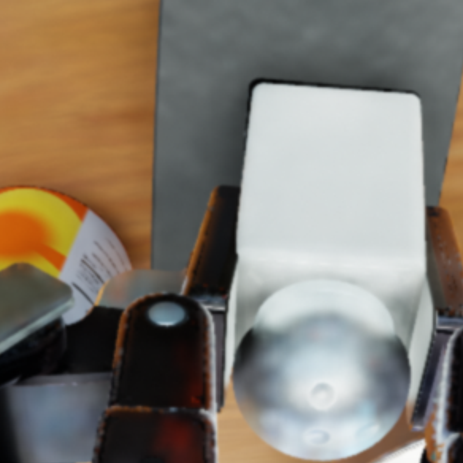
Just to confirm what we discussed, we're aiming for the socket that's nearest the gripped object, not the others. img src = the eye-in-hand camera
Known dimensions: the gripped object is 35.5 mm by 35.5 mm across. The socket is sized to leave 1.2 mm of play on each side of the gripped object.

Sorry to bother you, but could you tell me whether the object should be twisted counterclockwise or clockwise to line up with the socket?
Clockwise
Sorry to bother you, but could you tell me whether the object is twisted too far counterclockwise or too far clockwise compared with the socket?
Counterclockwise
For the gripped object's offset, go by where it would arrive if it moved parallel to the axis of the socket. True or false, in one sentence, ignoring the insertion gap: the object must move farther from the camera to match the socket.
True, it must move farther from the camera.
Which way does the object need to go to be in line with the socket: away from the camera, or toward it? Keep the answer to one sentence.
It needs to go away from the camera.
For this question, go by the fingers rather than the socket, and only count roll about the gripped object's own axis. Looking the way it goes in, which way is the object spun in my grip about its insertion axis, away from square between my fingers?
Counterclockwise
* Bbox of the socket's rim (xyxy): [237, 77, 422, 240]
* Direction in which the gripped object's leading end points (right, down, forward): [0.06, -0.36, 0.93]
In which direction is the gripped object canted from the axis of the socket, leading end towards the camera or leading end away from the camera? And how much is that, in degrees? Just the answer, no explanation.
2.9° towards
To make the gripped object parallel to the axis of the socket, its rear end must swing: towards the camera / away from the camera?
Towards
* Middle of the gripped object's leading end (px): [331, 160]
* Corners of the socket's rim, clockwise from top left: [249, 77], [422, 91], [396, 240], [237, 229]
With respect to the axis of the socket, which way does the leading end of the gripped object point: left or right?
Right
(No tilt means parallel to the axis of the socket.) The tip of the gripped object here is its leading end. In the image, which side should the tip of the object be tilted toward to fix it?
Left
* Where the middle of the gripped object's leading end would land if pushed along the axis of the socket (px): [330, 153]
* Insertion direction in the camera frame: [-0.03, -0.30, 0.95]
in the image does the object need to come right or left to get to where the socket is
left
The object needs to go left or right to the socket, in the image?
Left
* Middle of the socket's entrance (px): [327, 163]
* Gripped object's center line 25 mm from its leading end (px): [328, 222]
